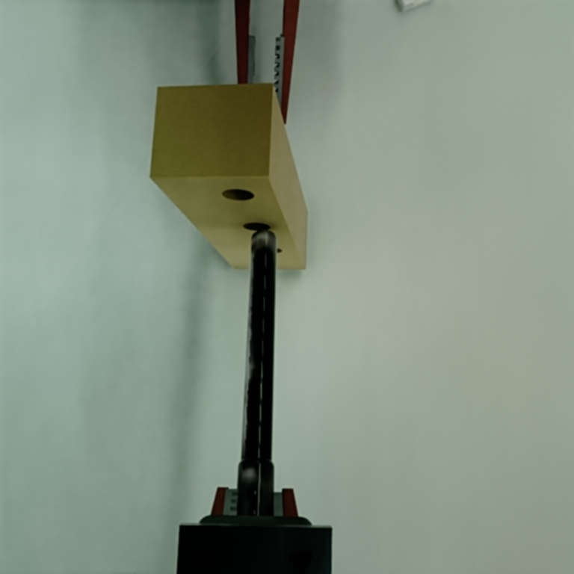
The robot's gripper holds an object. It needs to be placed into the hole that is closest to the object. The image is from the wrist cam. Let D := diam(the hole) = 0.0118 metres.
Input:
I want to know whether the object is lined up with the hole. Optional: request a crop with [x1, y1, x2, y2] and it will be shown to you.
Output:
[230, 200, 350, 320]
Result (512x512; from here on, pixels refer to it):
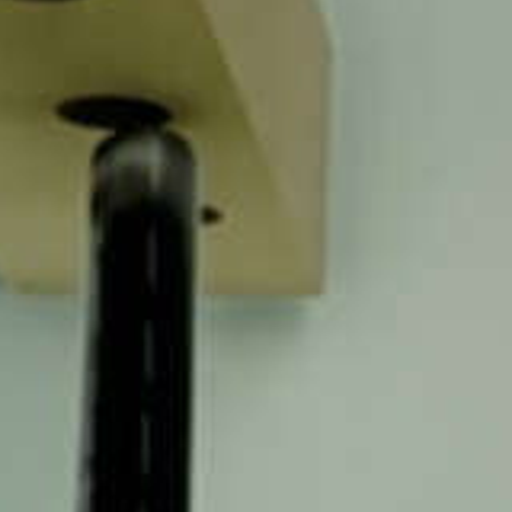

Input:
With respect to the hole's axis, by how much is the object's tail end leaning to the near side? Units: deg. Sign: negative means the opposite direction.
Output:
19

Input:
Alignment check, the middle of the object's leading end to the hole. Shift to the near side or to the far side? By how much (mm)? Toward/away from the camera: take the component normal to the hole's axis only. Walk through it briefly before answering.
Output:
Leading end at (146, 150), hole at (113, 113)
Gap along the axis ≈ 3.7 mm
Pushed straight in, it lands at (147, 114)
Its miss has a component of 1.1 px to the near side
Scale that way ≈ 2.9 px/mm
Offset = 1.1 / 2.9 = 0.4 mm
Answer: far side, 0.4 mm

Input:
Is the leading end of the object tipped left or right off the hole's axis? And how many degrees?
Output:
0°
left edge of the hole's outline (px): (53, 110)
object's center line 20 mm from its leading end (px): (140, 320)
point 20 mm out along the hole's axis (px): (103, 308)
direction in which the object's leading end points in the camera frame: [0.01, -0.86, 0.50]
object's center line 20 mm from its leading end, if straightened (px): (137, 345)
